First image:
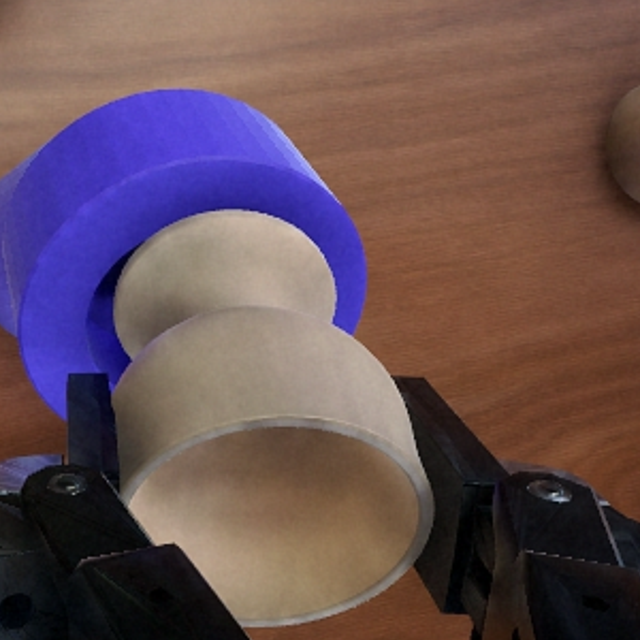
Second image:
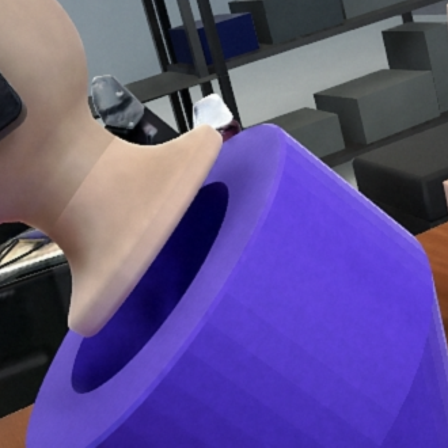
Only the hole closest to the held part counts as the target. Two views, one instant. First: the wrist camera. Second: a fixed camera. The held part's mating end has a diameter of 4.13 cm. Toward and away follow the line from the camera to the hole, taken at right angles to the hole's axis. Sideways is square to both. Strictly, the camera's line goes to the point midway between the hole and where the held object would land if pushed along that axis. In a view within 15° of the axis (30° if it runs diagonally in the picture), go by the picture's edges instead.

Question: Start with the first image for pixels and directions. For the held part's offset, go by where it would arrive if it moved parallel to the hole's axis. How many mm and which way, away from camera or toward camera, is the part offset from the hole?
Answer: 5.0 mm toward the camera.

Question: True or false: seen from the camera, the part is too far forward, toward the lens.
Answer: True

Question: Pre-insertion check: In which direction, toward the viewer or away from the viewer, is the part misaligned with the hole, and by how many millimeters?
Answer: Toward the viewer, 5.0 mm

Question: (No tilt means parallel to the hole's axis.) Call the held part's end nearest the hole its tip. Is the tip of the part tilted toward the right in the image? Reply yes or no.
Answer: yes

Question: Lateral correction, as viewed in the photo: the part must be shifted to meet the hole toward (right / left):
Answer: Left

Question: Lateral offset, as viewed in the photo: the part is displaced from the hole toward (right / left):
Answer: Right
